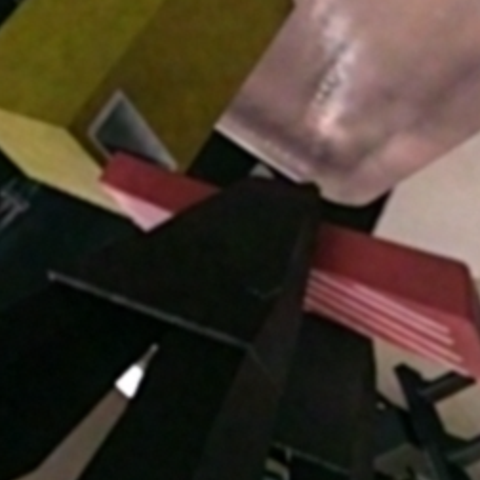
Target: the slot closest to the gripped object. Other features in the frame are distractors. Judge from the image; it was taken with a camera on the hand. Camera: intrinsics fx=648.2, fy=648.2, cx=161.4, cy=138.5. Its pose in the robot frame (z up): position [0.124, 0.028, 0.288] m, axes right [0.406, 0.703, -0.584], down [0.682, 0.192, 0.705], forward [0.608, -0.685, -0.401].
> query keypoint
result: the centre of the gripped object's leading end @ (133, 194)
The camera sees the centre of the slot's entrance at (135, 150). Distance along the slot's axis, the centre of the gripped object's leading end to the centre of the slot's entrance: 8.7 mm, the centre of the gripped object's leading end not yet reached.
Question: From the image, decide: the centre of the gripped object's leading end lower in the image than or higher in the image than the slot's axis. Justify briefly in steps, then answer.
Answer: Leading end at (133, 194), slot at (135, 150)
Gap along the axis ≈ 8.7 mm
Pushed straight in, it lands at (109, 185)
Its miss has a component of 41.4 px down in the image
Scale that way ≈ 4.14 px/mm
Offset = 41.4 / 4.14 = 10.0 mm
Answer: lower
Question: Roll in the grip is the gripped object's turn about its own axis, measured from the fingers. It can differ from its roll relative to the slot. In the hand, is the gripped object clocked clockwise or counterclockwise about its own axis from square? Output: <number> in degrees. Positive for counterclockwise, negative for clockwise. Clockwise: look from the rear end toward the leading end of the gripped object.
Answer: 7
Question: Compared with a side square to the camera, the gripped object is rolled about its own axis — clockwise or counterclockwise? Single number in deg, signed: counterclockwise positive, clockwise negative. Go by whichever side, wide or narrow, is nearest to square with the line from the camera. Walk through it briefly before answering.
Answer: Across its leading end, its midline runs from (123, 209) to (143, 179)
Square to the camera, that would run from (126, 212) to (140, 176)
So it's rolled about 18° clockwise
Answer: -18
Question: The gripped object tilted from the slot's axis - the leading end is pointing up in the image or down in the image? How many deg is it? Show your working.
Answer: Leading end at (133, 194)
50 mm back along its center line: (321, 266)
If it were straight, that would be at (323, 265)
The difference has a component of 2.2 px down in the image
At about 5.68 px/mm, that's 2.2 / 5.68 = 0.4 mm
Its rear end leans asin(0.4 / 50) = 0° that way
Answer: 0°
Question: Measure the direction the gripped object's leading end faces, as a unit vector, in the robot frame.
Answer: [0.01, -1.00, -0.01]
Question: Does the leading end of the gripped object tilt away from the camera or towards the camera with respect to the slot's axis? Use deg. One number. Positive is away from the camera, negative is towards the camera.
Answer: 1
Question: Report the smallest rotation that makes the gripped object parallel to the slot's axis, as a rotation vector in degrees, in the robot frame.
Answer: [-1, 0, 0]
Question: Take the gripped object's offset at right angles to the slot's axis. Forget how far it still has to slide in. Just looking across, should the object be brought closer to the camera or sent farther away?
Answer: farther away
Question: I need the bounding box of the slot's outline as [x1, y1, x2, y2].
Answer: [92, 97, 172, 199]
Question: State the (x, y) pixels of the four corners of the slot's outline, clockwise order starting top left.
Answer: (121, 97), (172, 163), (148, 199), (92, 135)
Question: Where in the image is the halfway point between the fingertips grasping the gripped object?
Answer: (334, 229)
